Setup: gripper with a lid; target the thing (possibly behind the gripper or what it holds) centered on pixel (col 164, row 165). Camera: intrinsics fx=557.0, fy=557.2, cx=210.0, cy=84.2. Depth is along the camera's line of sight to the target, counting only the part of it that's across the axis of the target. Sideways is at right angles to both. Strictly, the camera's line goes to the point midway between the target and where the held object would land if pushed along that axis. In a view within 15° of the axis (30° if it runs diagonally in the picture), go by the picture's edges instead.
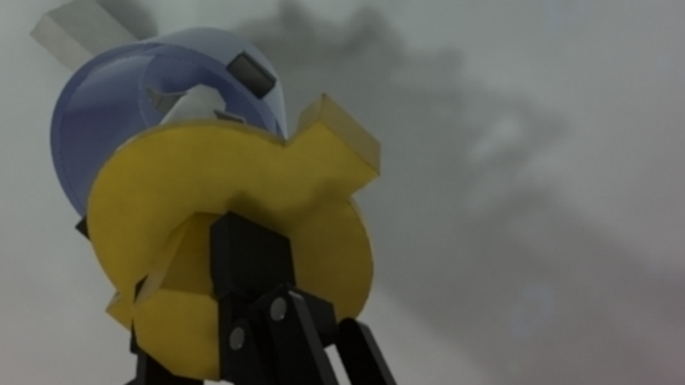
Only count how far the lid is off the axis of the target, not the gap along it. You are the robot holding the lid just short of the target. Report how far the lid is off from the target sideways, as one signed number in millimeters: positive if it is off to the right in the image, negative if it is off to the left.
+22.4 mm
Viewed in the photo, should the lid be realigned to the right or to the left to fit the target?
Left
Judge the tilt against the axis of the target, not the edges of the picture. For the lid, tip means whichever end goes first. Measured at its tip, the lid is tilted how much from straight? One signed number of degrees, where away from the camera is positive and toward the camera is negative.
-5°
